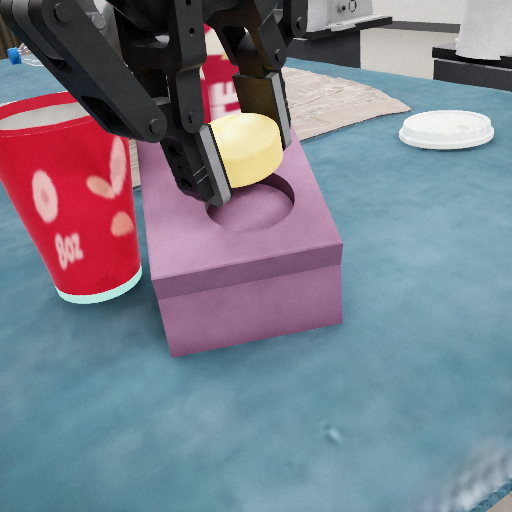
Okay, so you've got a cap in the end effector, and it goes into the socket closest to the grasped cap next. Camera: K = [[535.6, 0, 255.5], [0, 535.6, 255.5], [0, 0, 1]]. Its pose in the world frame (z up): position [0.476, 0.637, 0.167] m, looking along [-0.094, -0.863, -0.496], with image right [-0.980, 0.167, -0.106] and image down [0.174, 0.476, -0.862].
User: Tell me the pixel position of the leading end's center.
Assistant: [241, 165]
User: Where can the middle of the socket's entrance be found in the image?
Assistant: [249, 198]
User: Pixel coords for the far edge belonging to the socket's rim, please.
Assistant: [247, 168]
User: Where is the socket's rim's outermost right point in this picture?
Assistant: [294, 195]
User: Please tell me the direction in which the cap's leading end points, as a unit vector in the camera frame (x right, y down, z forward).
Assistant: [0.17, 0.72, 0.67]
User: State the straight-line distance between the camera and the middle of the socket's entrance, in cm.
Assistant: 26.3 cm
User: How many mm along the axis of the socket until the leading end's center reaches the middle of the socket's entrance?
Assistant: 19.9 mm
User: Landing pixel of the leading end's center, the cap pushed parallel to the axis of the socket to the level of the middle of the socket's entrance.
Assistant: [244, 196]
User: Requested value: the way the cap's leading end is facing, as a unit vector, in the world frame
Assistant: [-0.11, -0.21, -0.97]
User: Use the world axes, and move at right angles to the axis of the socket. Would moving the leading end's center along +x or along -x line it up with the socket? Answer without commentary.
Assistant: -x
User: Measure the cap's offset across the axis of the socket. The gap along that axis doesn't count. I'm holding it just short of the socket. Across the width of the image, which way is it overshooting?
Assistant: To the left.
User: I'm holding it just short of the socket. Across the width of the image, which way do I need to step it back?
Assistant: To the right.
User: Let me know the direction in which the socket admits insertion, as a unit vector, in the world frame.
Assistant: [0.00, -0.35, -0.94]
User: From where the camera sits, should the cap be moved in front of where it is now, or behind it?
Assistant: in front
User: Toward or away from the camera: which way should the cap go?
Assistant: Toward the camera
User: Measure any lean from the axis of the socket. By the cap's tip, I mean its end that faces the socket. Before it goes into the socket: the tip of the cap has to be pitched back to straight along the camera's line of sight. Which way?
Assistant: Away from the lens
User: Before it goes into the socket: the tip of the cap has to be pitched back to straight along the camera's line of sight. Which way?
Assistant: Away from the lens
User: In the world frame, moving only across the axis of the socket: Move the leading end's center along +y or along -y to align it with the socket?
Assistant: +y
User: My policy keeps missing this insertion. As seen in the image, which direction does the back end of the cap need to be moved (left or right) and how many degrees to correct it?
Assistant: Right, 7 degrees
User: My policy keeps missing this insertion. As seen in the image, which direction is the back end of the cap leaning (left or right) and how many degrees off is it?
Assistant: Left, 7 degrees
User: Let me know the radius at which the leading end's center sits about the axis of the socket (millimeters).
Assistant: 3.2 mm
